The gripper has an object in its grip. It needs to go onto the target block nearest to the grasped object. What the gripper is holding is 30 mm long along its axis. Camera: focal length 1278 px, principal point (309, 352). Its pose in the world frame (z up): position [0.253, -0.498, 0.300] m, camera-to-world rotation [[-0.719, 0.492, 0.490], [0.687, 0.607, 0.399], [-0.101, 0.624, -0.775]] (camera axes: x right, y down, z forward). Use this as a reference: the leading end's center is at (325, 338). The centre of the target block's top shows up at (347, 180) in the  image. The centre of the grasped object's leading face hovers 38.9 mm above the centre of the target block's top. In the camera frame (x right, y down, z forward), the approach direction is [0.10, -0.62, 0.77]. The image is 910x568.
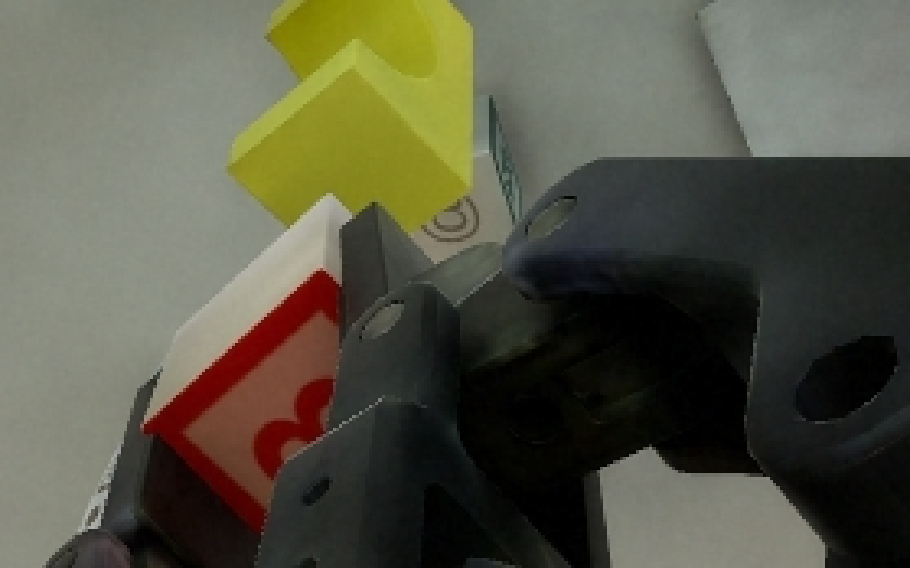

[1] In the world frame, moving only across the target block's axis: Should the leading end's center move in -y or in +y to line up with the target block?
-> -y
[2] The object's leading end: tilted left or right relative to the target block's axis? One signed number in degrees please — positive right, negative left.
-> -1
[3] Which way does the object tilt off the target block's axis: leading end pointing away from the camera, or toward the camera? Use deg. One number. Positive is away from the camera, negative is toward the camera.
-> +16
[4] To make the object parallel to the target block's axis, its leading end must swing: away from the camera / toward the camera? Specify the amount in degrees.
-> toward, 16 deg
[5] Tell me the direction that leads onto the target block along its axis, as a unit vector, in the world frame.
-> [0.00, 0.00, -1.00]
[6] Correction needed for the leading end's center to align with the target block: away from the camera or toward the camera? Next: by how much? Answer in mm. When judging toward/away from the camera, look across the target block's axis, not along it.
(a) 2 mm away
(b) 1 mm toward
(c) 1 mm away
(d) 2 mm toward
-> d
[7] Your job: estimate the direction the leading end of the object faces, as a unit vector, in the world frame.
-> [0.22, 0.15, -0.96]
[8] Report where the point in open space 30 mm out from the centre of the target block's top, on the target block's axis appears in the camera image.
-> (331, 288)
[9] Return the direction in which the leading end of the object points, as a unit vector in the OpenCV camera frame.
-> [0.04, -0.40, 0.92]
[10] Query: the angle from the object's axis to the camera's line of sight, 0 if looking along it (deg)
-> 23 deg
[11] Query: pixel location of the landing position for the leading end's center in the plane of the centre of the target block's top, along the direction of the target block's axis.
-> (347, 190)
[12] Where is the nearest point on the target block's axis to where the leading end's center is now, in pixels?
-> (325, 326)
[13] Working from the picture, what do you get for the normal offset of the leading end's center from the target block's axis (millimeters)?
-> 2 mm
